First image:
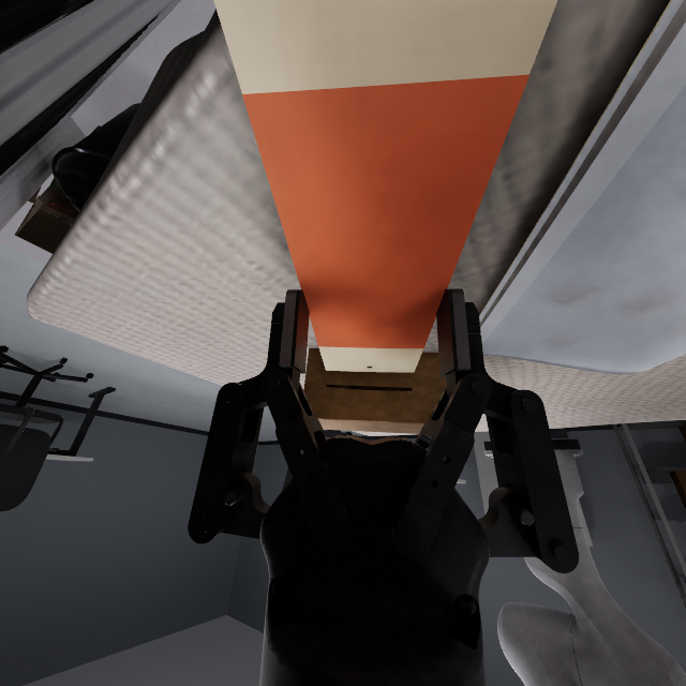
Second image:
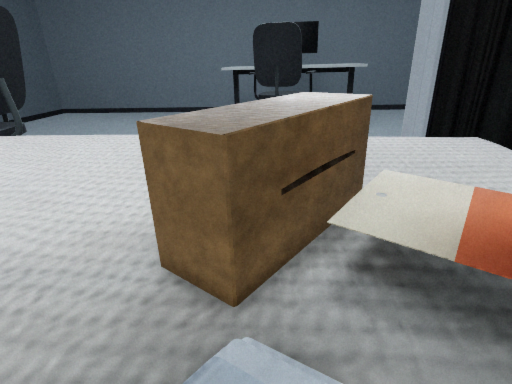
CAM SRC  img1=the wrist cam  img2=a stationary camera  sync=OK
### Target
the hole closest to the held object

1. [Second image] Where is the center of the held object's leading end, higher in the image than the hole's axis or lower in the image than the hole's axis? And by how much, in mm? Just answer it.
Lower, 7.0 mm
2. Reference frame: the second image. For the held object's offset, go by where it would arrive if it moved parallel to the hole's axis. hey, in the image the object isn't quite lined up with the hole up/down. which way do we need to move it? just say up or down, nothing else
up
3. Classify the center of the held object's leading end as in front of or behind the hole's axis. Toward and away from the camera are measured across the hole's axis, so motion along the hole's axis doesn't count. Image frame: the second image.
Behind
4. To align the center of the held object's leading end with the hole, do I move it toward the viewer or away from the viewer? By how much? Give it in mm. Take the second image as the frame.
Toward, 3.1 mm
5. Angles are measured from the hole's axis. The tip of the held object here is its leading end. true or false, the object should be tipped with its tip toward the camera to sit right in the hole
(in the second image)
false
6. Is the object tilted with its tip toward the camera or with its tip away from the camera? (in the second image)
It's tilted 2.5° with its tip toward the camera.
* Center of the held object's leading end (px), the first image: (369, 371)
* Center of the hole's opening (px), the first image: (368, 388)
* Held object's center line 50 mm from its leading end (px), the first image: (370, 338)
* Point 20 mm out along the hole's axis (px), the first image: (369, 379)
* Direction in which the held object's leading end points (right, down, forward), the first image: [0.07, 0.50, 0.86]
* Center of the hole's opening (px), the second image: (324, 167)
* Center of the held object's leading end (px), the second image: (360, 190)
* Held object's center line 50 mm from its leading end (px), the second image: (504, 225)
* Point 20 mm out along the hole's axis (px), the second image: (368, 175)
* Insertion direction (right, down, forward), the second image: [-0.78, -0.22, 0.58]
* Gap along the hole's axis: 17.3 mm
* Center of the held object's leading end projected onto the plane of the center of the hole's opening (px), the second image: (324, 182)
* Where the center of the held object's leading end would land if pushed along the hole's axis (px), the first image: (368, 379)
